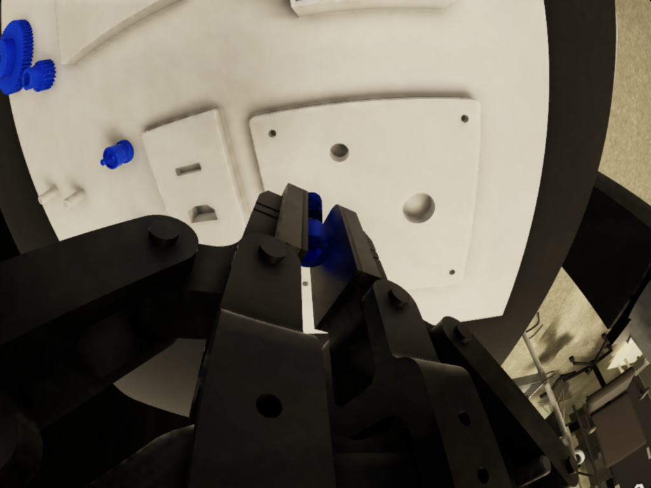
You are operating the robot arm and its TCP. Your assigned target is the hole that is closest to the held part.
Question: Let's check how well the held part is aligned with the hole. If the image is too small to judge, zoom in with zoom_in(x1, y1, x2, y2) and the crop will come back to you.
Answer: zoom_in(270, 130, 450, 310)
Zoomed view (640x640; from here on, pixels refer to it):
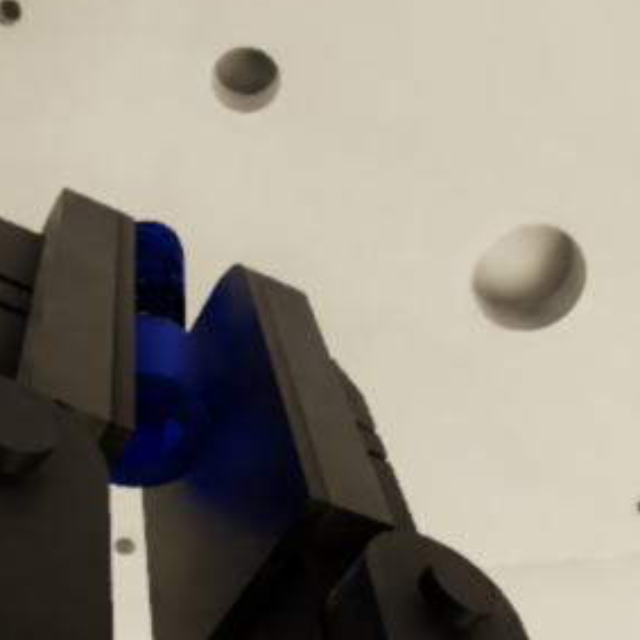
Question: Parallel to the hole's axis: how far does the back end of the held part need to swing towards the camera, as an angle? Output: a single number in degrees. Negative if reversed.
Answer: 5
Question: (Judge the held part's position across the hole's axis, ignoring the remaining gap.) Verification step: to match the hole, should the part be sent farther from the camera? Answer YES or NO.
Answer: NO
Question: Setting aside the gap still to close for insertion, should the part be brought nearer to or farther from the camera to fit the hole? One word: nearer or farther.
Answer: nearer
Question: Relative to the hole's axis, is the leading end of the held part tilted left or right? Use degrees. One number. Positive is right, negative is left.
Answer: -6
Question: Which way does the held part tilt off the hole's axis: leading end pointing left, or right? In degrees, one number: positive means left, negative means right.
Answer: 6
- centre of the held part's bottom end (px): (145, 254)
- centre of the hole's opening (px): (244, 80)
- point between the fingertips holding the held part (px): (137, 359)
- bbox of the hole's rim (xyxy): [210, 47, 278, 112]
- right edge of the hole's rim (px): (278, 86)
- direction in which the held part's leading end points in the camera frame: [-0.02, -0.63, 0.77]
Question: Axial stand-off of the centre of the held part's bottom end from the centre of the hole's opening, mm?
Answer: Hard to tell from nearly end-on: roughly 32 to 46 mm. A side view would settle it.
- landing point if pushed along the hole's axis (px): (173, 151)
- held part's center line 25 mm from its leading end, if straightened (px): (111, 380)
